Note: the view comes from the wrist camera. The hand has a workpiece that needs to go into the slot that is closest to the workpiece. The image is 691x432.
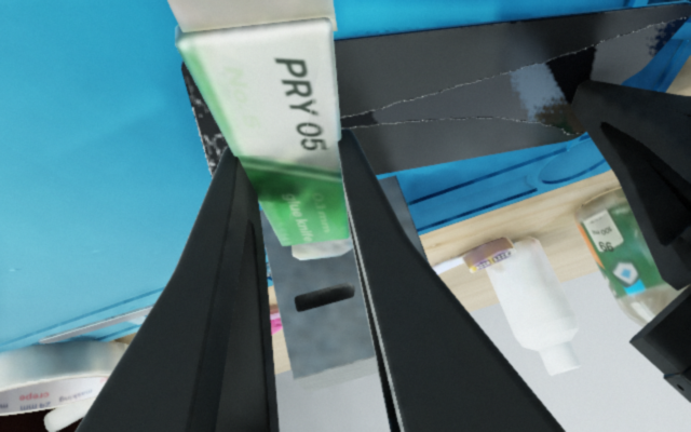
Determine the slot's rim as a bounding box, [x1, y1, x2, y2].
[294, 281, 354, 311]

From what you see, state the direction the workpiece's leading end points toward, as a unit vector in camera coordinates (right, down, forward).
[0.04, 0.43, 0.90]

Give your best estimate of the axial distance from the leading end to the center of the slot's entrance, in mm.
24

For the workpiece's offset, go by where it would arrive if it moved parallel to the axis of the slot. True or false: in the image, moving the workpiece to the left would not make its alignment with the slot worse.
True

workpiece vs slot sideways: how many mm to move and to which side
2 mm, left

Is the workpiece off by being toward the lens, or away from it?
Away from the lens, 6 mm.

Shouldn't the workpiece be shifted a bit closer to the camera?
Yes

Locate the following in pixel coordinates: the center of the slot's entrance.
(325, 296)

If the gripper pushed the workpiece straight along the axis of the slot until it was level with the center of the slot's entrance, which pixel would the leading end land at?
(327, 279)

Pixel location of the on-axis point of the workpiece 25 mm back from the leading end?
(315, 228)

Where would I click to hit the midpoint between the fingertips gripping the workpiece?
(292, 151)

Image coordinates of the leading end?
(322, 257)

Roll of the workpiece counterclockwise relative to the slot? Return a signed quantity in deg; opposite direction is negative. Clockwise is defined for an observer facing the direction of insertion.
-7

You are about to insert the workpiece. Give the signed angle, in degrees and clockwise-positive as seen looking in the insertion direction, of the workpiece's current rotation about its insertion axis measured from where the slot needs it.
+7°
